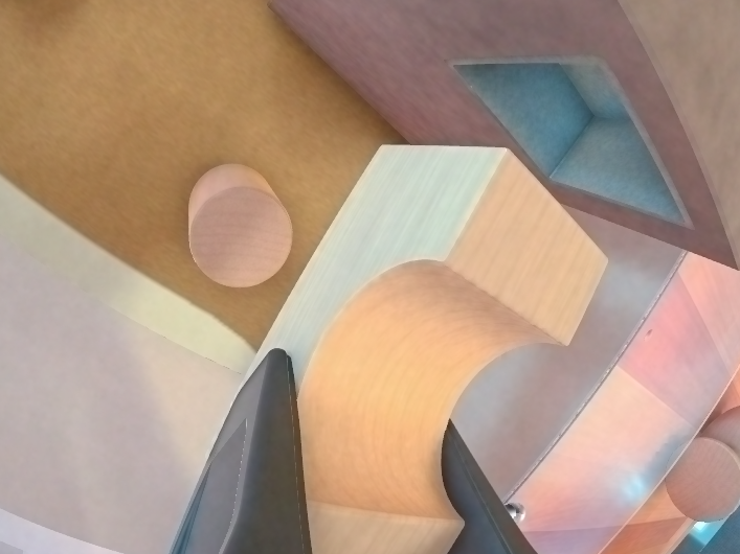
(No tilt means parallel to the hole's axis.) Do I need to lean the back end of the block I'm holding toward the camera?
No.
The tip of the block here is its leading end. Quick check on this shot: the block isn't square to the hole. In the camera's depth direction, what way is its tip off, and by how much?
Away from the camera, 6.1°
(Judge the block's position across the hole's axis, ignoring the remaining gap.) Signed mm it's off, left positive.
3 mm
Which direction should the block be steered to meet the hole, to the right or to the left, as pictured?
It should be steered to the right.
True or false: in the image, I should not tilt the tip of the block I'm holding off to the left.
True
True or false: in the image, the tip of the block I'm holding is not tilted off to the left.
False
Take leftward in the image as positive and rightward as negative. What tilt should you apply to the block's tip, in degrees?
-8.8°
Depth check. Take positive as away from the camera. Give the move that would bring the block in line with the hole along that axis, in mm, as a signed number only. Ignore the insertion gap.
-3
